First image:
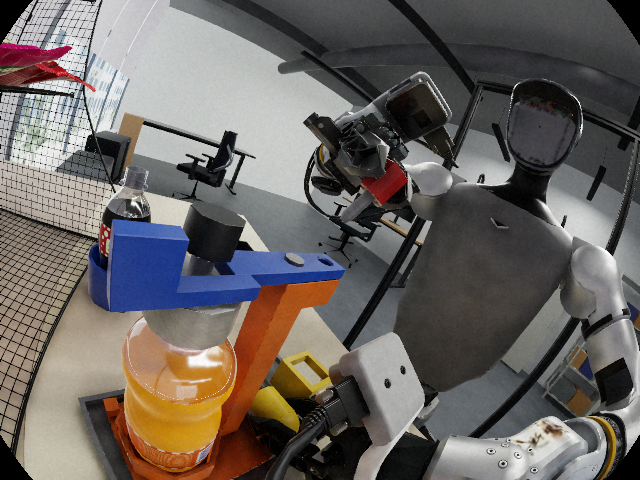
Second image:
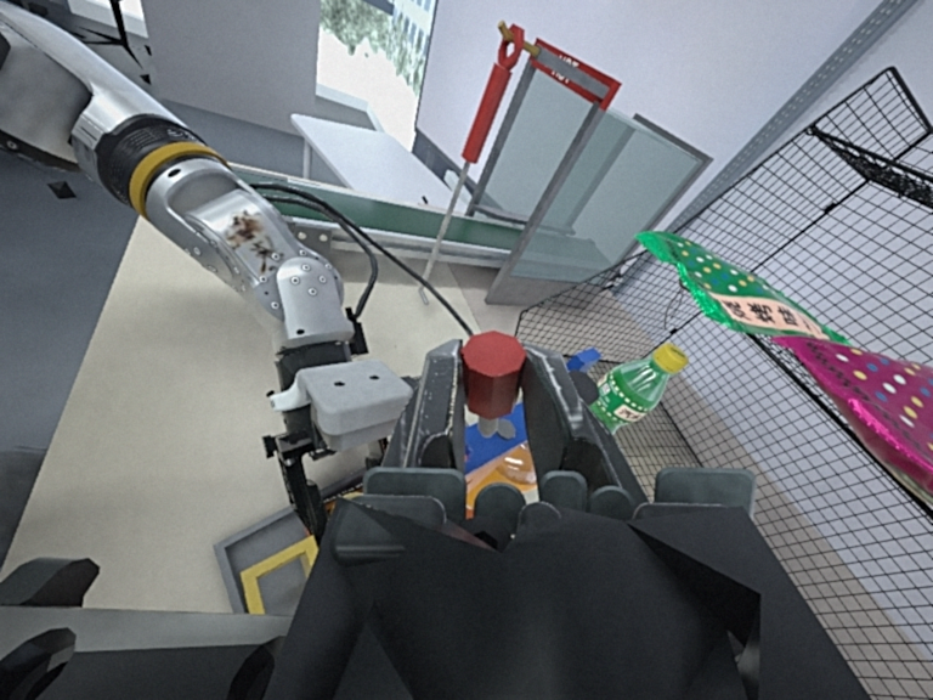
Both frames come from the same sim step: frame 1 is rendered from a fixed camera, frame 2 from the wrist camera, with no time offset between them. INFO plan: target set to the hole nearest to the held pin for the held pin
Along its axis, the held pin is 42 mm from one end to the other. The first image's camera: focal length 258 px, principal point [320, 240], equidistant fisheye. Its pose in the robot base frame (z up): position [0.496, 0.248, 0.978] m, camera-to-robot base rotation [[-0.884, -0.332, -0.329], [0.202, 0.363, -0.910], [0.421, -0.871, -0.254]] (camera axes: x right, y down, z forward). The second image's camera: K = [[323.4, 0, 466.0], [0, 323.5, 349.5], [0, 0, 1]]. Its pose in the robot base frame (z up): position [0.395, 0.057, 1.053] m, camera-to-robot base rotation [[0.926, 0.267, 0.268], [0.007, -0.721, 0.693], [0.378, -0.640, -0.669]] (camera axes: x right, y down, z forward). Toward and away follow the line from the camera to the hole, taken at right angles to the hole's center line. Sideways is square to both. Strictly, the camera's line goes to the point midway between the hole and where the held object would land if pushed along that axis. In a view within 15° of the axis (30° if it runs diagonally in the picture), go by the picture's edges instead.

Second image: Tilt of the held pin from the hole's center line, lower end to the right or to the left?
Right

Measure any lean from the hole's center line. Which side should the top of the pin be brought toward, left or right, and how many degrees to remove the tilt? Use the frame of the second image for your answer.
Right, 19°

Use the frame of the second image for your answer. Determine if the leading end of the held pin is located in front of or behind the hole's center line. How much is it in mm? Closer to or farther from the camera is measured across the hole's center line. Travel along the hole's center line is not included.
2.8 mm in front

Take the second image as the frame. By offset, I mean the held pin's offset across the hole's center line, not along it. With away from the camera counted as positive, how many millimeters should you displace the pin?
2.8 mm

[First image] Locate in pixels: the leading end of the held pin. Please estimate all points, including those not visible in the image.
[342, 220]

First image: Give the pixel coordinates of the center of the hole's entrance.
[325, 261]

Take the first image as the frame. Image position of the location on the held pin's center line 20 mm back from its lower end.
[368, 196]

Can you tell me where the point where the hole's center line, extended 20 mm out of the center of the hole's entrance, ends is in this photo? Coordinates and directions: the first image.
[340, 230]

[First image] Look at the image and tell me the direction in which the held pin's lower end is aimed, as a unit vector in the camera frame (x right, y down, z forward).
[-0.73, 0.67, 0.14]

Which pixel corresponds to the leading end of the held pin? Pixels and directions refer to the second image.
[486, 432]

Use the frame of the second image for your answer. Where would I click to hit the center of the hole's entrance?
[462, 451]

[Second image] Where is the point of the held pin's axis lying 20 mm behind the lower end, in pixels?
[489, 399]

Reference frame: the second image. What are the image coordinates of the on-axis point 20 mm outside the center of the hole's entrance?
[481, 429]

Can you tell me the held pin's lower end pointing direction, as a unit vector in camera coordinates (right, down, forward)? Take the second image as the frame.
[0.00, 0.71, 0.70]

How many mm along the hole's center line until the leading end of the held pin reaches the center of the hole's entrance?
24.4 mm

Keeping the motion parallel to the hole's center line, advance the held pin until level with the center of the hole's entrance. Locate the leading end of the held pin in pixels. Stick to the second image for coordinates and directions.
[462, 460]

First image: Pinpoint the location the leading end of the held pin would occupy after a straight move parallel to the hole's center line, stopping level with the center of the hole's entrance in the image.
[323, 258]

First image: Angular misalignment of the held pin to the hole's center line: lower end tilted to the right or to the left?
Left

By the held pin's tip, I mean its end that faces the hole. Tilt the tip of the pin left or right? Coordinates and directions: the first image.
Right

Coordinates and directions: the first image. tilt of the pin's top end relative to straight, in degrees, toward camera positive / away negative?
-7°

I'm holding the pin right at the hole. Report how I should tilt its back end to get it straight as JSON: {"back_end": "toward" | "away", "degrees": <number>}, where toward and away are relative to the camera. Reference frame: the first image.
{"back_end": "toward", "degrees": 7}
